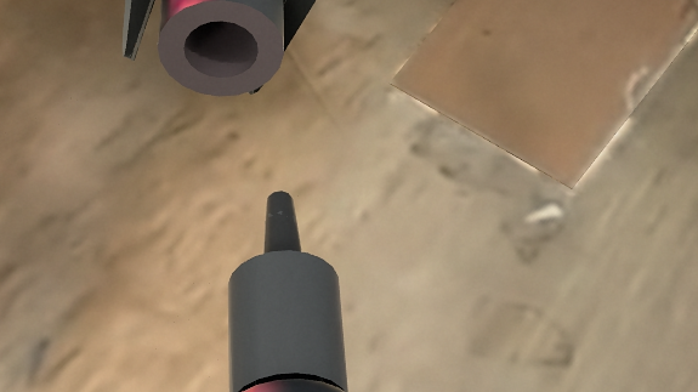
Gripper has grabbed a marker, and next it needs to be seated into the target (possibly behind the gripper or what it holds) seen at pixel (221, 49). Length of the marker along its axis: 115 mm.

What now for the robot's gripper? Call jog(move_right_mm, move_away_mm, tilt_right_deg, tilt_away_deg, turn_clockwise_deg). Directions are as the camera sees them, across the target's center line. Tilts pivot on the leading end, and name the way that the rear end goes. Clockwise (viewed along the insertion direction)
jog(-7.0, -1.5, -2, -1, 0)
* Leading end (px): (279, 198)
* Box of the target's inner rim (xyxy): [184, 21, 258, 77]
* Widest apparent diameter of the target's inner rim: 74 px
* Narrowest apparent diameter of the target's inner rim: 56 px
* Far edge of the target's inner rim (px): (221, 77)
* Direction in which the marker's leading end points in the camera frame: [-0.08, -0.73, 0.68]
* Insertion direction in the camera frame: [-0.06, -0.71, 0.70]
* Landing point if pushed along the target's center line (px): (277, 60)
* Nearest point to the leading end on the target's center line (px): (216, 188)
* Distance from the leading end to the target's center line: 7.1 mm
